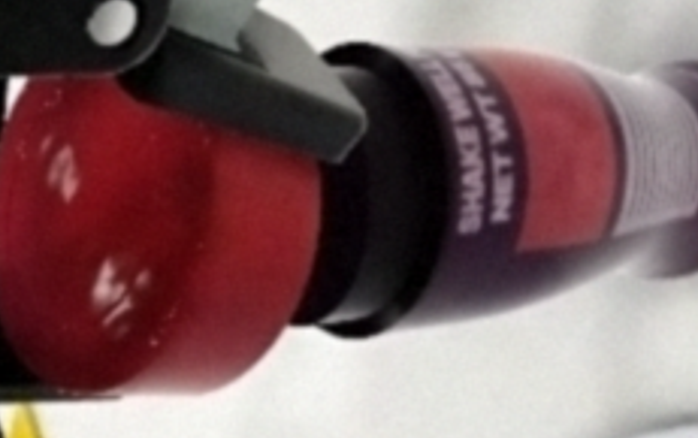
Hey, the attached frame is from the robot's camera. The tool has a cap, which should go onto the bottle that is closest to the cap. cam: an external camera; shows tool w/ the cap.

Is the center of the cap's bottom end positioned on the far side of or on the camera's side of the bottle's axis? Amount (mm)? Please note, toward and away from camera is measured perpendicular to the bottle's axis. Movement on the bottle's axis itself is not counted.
Camera's side, 6 mm
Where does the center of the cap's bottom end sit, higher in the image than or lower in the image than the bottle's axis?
Lower
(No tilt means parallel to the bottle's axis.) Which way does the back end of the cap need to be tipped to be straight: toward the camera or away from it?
The back end needs to be tipped away from the camera.
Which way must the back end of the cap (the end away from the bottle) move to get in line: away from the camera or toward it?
Away from the camera
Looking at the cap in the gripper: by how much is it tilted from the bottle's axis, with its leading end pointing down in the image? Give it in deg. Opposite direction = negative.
+12
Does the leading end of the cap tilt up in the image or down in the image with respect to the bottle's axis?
Down
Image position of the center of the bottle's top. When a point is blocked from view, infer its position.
(286, 202)
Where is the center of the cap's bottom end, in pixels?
(186, 231)
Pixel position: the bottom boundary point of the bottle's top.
(293, 328)
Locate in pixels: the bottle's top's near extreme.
(371, 194)
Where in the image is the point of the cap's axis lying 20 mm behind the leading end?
(78, 208)
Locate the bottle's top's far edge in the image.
(223, 209)
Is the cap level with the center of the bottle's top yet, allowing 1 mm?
No
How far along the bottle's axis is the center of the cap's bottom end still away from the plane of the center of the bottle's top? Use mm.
23 mm
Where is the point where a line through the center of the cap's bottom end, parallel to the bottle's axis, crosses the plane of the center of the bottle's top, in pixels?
(308, 220)
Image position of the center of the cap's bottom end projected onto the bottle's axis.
(167, 211)
